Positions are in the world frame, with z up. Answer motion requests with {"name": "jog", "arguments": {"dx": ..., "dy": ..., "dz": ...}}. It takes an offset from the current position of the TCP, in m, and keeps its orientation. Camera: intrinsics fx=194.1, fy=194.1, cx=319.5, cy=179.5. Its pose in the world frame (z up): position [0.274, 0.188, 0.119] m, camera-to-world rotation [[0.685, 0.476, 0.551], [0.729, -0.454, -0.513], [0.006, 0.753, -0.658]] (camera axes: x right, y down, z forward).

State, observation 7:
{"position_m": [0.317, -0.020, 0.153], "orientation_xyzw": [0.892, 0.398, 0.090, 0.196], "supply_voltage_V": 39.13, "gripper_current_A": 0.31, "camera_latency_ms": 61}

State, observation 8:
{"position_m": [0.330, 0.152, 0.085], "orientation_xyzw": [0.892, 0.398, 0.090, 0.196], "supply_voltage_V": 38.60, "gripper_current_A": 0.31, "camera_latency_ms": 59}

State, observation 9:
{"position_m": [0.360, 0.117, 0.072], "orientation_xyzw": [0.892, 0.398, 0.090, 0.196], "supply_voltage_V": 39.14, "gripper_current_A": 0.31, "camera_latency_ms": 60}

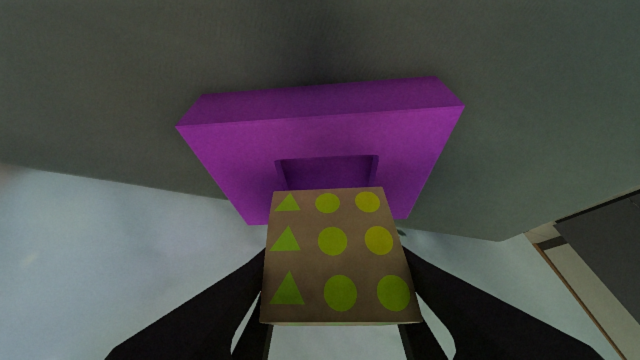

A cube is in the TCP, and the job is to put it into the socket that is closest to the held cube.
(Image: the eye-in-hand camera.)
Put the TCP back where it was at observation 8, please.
{"name": "jog", "arguments": {"dx": -0.030, "dy": 0.035, "dz": 0.013}}

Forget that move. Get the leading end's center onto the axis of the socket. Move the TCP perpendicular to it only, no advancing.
{"name": "jog", "arguments": {"dx": 0.000, "dy": 0.000, "dz": 0.000}}
